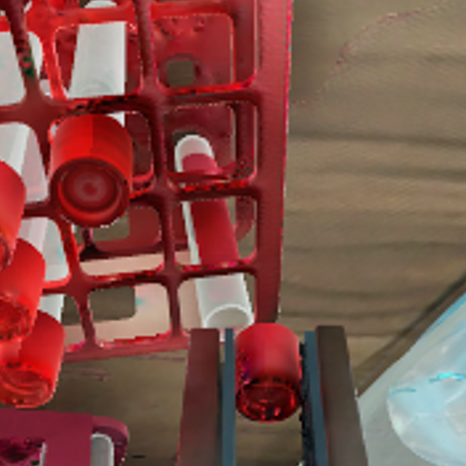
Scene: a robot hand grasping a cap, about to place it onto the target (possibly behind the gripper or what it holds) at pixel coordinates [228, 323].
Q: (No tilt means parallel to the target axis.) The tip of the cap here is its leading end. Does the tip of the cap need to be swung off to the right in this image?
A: No.
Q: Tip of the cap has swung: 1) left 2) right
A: 2
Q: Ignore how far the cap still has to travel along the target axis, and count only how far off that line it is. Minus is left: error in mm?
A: 6.9 mm
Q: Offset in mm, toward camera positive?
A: -3.7 mm
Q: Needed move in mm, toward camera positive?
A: 3.7 mm
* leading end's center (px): (265,345)
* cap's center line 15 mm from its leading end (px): (268,398)
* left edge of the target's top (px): (203,329)
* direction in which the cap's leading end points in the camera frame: [0.00, -0.75, 0.66]
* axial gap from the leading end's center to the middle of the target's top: 0.0055 m
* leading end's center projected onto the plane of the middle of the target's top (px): (261,328)
